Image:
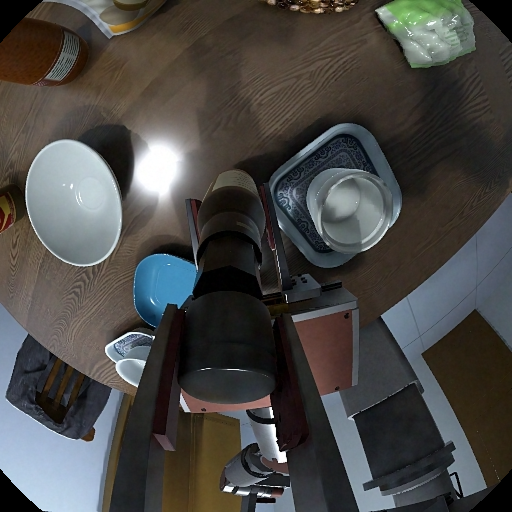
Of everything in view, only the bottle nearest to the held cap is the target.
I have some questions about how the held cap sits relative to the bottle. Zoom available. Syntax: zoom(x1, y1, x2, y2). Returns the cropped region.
zoom(120, 230, 320, 430)
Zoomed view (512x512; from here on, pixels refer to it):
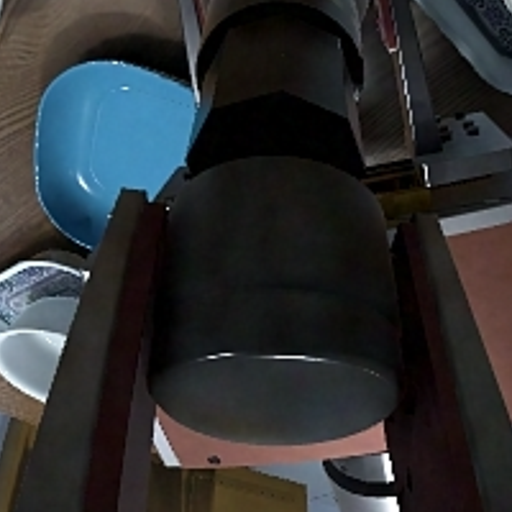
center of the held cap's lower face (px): (276,234)
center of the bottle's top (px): (276,167)
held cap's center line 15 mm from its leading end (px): (276,324)
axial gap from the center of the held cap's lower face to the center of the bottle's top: 5.2 mm
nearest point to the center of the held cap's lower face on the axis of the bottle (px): (275,192)
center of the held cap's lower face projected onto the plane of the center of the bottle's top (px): (277,209)
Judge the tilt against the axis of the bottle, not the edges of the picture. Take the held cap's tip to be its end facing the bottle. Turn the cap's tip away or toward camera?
away
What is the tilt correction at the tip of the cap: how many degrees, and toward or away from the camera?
4.5° away from the camera
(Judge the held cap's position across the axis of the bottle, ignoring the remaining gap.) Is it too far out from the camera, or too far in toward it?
Too far out from the camera, 8.3 mm.
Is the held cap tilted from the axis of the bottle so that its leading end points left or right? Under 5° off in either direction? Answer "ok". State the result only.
ok
